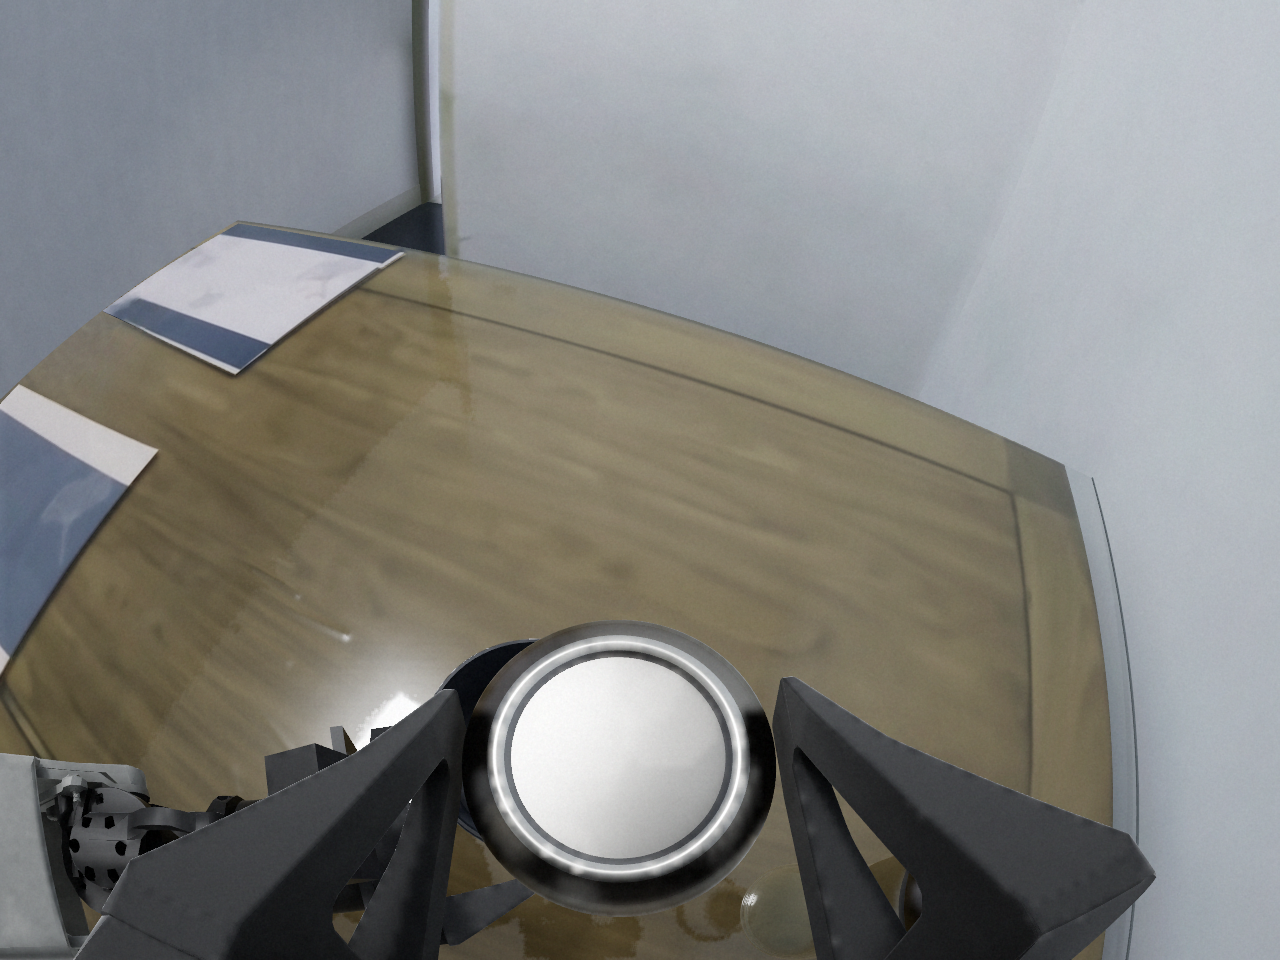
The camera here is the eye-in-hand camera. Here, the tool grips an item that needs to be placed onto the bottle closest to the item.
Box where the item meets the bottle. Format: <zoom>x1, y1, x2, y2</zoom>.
<zoom>350, 400, 910, 960</zoom>
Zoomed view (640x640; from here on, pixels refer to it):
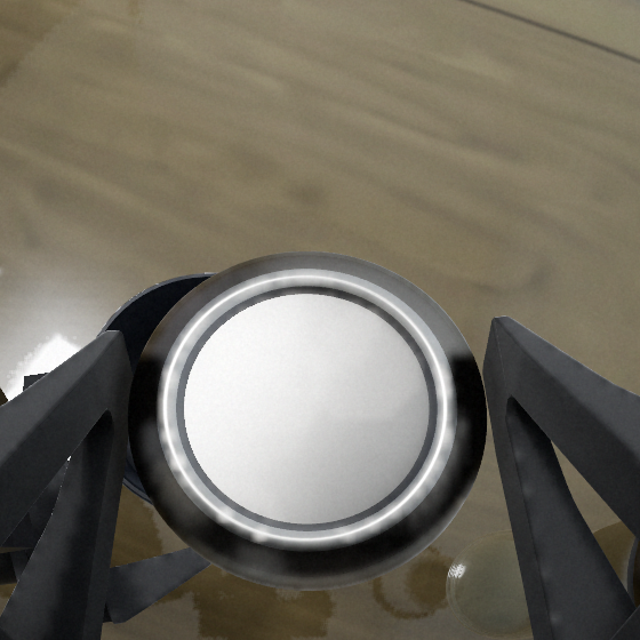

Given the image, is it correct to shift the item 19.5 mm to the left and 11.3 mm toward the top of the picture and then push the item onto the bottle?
No. Swing the item's back end 5° to the right, pivoting on its bottom. Then make that move, and slide it straight on.

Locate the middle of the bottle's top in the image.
(211, 389)

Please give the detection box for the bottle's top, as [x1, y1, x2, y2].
[82, 272, 344, 518]

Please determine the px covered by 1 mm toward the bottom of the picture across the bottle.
4.2

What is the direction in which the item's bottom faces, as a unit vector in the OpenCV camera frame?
[-0.02, 0.65, 0.76]

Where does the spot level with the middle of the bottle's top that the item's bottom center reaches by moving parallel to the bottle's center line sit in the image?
(298, 442)

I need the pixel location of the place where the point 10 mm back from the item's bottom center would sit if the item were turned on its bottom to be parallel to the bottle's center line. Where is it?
(311, 405)

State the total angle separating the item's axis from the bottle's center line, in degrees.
5°
